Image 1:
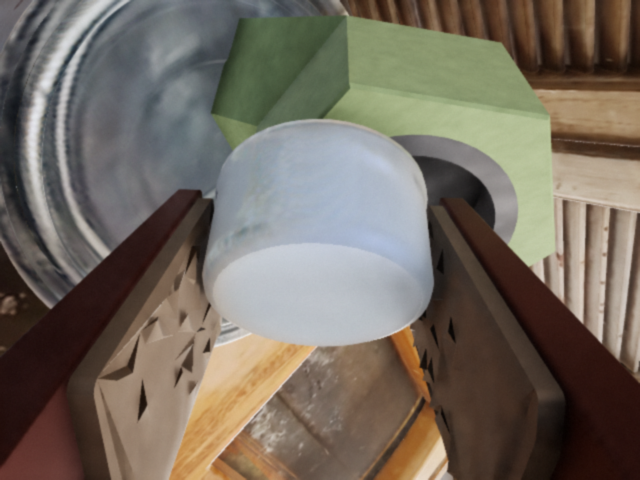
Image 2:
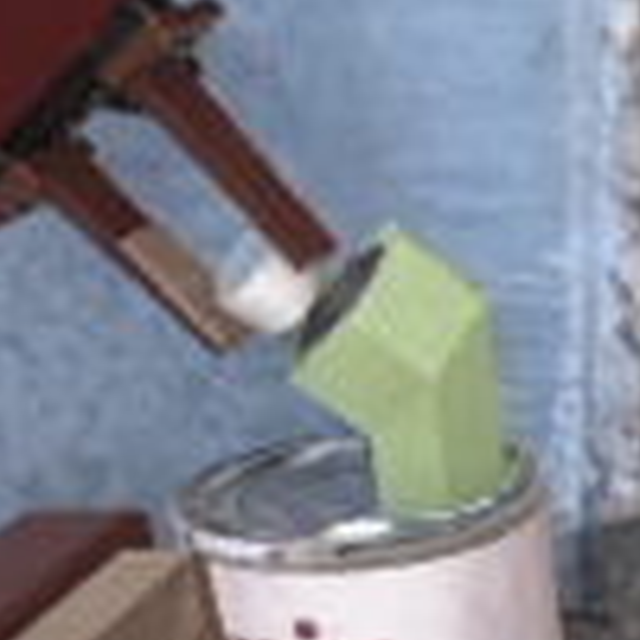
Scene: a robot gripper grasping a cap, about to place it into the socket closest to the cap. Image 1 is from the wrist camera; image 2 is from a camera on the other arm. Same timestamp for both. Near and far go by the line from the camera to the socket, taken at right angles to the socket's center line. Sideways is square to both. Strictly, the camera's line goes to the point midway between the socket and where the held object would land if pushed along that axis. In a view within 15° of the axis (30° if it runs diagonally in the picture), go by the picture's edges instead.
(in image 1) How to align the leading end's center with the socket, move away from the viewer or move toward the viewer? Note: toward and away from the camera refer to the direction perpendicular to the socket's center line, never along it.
away
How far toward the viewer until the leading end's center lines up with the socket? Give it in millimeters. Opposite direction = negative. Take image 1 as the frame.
-14.1
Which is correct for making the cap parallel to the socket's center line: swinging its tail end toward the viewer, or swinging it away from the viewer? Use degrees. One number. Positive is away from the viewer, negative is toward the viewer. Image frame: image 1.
-8.9
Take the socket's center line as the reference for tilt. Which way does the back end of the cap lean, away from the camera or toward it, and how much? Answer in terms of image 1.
Away from the camera, 8.9 degrees.
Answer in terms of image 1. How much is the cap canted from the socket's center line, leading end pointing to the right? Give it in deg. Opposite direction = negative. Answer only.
1.2
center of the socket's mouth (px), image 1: [401, 231]
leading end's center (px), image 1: [321, 202]
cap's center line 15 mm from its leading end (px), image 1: [317, 287]
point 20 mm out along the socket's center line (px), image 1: [414, 323]
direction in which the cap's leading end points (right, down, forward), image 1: [0.03, -0.80, 0.60]
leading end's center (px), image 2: [294, 293]
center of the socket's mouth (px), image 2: [340, 297]
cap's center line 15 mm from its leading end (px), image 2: [250, 265]
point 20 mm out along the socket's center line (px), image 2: [282, 253]
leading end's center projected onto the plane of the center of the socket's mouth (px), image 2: [315, 308]
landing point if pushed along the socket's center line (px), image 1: [322, 174]
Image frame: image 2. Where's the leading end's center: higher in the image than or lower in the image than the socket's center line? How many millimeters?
lower, 7.0 mm
